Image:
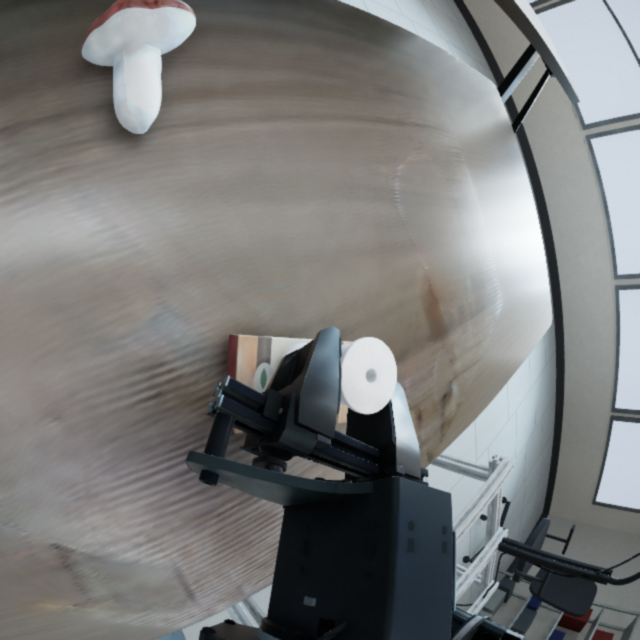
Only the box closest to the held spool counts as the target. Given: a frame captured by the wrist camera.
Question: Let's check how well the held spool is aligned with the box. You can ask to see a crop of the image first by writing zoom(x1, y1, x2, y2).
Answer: zoom(120, 220, 400, 500)
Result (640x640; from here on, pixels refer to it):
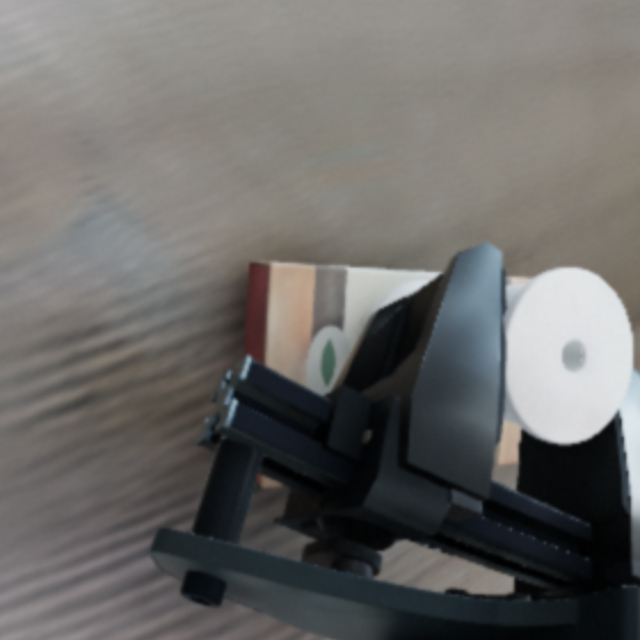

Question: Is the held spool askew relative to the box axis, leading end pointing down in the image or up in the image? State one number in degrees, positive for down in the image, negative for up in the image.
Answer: +5
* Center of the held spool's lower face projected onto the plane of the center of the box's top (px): x=411, y=345

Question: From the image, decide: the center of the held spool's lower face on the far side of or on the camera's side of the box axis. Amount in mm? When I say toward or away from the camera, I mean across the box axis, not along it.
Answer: Camera's side, 3.8 mm

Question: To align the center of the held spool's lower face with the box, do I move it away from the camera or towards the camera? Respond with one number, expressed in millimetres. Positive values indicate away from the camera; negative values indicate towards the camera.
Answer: +3.8

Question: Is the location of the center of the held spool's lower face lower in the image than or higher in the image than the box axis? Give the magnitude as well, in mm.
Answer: Higher, 6.5 mm

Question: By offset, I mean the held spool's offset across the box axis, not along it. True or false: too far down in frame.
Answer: False
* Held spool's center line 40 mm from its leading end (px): x=539, y=354
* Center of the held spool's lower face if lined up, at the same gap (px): x=428, y=380
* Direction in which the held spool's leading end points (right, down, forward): [-0.56, 0.10, 0.82]
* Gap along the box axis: 4.6 mm
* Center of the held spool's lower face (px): x=422, y=348
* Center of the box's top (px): x=417, y=376
